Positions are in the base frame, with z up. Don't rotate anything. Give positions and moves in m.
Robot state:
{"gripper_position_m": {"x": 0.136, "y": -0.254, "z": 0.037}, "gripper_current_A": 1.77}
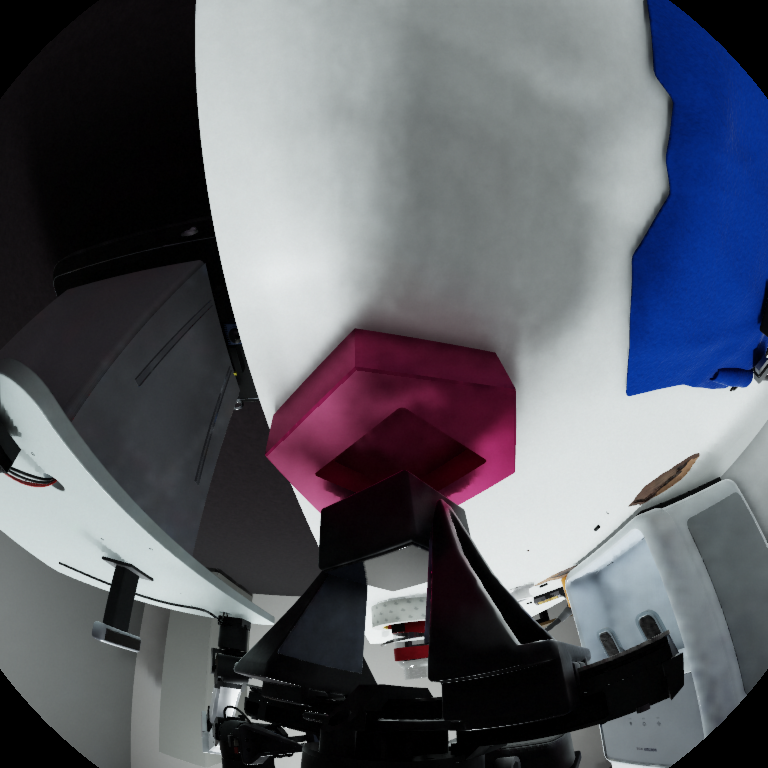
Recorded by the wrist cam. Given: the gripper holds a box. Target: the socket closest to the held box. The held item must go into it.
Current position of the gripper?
{"x": 0.136, "y": -0.254, "z": 0.037}

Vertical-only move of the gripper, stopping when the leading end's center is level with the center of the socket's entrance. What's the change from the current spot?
{"x": 0.000, "y": 0.000, "z": -0.008}
